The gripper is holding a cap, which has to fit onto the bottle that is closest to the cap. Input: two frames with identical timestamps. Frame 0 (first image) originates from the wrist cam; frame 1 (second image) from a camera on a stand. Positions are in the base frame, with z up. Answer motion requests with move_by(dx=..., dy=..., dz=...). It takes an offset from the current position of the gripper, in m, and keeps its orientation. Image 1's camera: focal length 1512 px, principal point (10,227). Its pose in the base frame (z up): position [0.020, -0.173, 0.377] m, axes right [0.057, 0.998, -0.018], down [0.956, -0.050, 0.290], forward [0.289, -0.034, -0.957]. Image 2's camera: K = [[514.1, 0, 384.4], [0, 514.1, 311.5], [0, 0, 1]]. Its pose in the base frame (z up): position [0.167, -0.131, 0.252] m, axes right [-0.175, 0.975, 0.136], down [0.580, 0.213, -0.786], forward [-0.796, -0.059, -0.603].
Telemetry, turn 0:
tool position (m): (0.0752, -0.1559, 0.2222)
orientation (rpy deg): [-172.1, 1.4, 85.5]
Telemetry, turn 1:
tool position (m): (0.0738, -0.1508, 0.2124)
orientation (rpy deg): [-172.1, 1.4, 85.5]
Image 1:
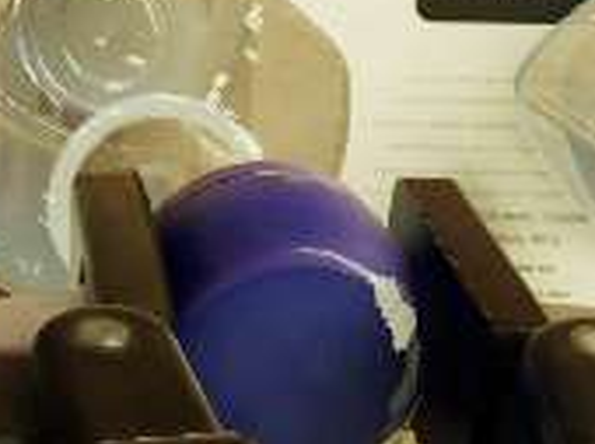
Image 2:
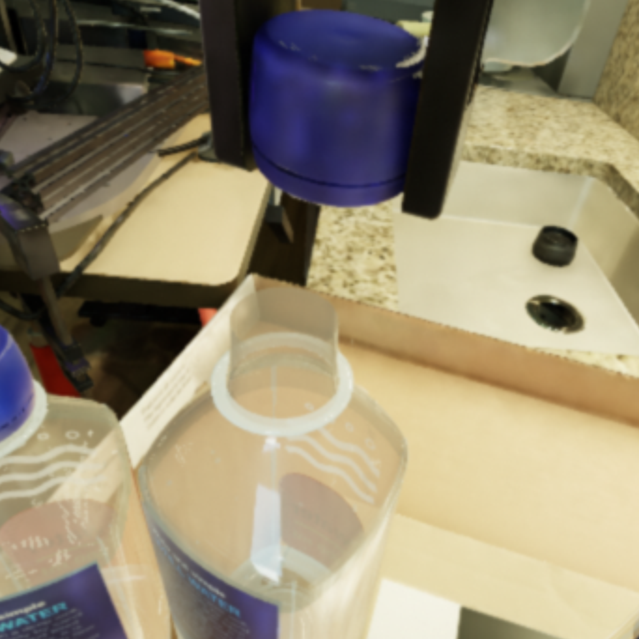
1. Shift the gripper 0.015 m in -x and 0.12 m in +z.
move_by(dx=-0.0150, dy=0.0000, dz=0.1200)
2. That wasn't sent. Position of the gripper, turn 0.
(0.0752, -0.1559, 0.2222)
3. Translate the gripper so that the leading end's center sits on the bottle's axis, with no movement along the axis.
move_by(dx=0.0063, dy=-0.0069, dz=0.0000)
